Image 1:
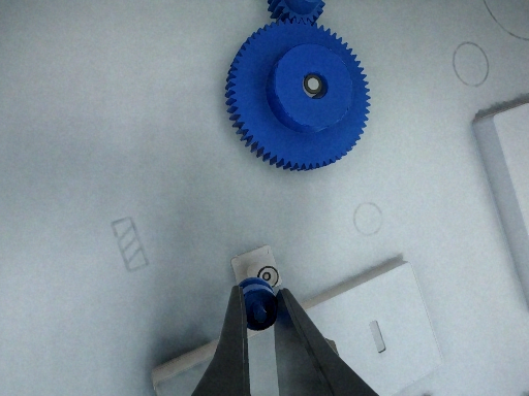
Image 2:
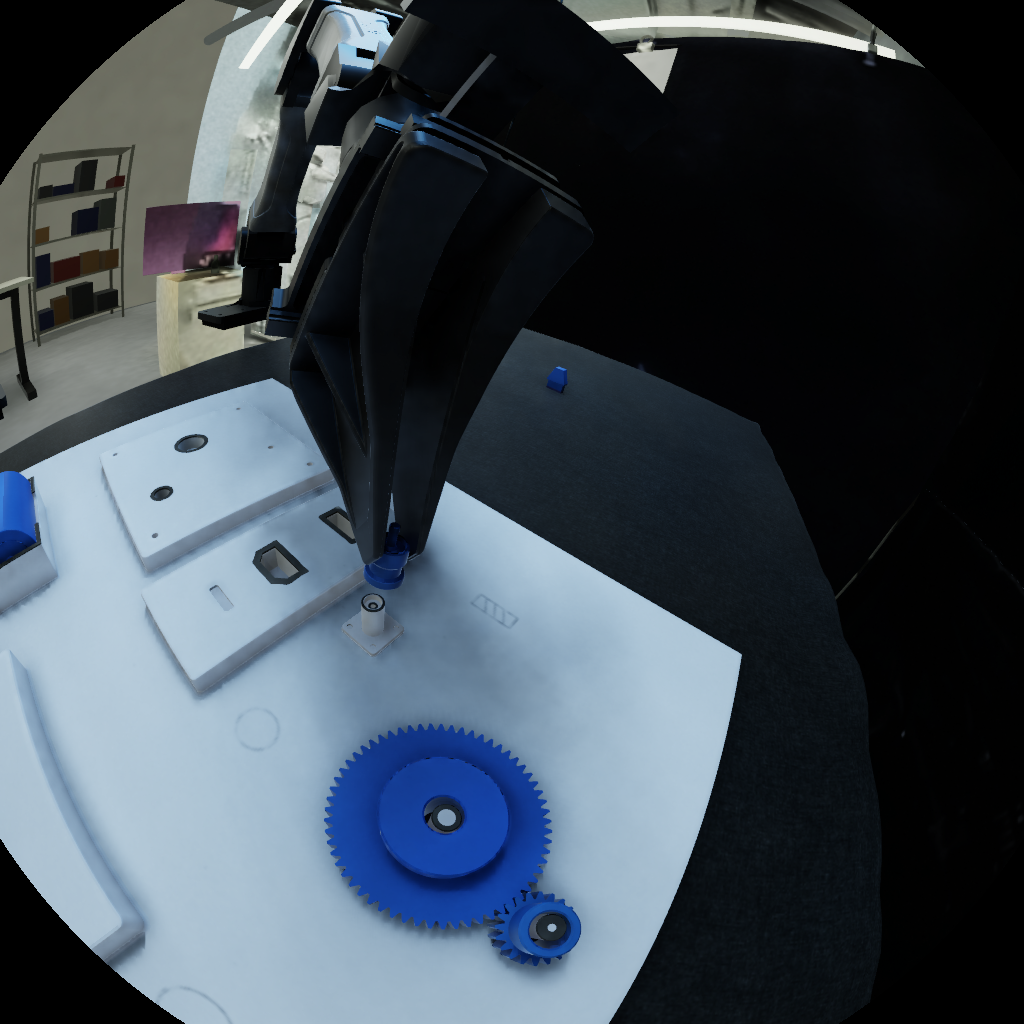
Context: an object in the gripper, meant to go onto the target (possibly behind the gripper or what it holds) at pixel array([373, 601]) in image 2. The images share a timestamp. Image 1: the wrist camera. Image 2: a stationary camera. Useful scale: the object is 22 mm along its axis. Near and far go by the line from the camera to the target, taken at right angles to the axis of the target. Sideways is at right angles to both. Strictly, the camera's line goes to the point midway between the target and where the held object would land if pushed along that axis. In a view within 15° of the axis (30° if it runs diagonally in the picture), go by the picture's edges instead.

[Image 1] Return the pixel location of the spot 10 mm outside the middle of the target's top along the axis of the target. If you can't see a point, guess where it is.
(277, 281)

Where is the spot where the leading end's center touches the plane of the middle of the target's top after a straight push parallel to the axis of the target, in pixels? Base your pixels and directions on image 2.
(383, 584)

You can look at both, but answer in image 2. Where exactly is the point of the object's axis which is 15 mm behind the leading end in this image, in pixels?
(391, 542)

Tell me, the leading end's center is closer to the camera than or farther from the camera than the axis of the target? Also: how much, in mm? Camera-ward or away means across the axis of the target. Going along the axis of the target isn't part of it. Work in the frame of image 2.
8.6 mm farther

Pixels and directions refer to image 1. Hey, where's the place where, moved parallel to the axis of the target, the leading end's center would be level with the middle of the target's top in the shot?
(250, 295)

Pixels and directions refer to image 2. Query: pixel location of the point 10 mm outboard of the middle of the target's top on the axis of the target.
(373, 582)

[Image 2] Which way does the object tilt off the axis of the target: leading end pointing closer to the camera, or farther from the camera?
closer

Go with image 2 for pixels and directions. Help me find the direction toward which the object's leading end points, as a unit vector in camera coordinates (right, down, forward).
[-0.34, 0.84, 0.43]

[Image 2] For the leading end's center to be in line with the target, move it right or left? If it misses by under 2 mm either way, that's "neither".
left

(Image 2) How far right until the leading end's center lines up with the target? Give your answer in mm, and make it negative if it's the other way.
-3.3

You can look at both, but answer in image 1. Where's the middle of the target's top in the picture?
(268, 277)

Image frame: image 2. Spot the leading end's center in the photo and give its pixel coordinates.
(383, 576)

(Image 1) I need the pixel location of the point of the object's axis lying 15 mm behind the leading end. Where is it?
(258, 309)

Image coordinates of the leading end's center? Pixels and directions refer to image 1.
(253, 297)

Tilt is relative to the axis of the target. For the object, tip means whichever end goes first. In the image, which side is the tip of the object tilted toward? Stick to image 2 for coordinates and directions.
Left

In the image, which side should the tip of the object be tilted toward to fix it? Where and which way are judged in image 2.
Right
